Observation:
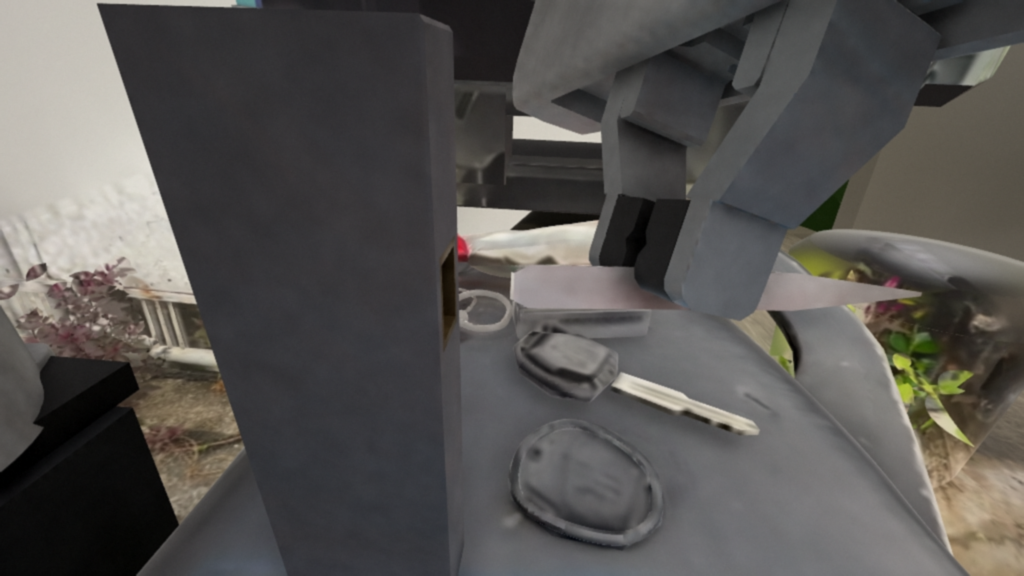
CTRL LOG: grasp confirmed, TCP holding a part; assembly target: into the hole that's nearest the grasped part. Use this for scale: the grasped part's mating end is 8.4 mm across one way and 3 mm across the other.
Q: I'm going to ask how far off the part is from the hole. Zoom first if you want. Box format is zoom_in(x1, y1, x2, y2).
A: zoom_in(380, 140, 660, 420)
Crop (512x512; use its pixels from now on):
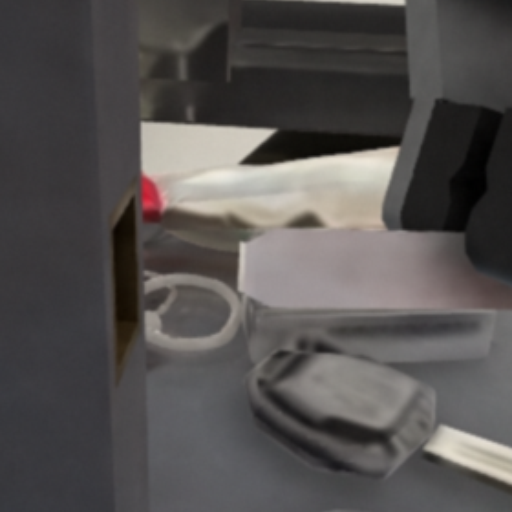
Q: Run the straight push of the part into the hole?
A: No. Swing the part's rear end 3° toward the bottom of the picture and 23° toward the viewer, pivoting on its leading end. Roll it 21° anticlockwise, as seen from its rear end. Shift the part 2 mm toward the bottom of the picture and 7 mm toward the viewer. Then guide it straight in.
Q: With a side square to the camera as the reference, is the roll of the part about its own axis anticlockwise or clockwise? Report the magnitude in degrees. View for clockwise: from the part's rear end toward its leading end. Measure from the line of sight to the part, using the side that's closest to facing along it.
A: anticlockwise, 6°
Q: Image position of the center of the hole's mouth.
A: [126, 280]
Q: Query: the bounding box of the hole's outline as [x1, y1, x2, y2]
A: [112, 193, 138, 369]
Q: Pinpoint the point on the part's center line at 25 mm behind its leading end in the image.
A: [455, 270]
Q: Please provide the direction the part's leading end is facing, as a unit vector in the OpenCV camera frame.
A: [-0.95, -0.01, -0.32]
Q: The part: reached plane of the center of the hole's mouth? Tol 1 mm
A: no
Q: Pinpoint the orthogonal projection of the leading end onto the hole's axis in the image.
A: [234, 289]
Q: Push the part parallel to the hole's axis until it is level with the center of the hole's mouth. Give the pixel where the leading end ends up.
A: [142, 259]
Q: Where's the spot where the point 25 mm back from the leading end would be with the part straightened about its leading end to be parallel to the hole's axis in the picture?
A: [494, 286]
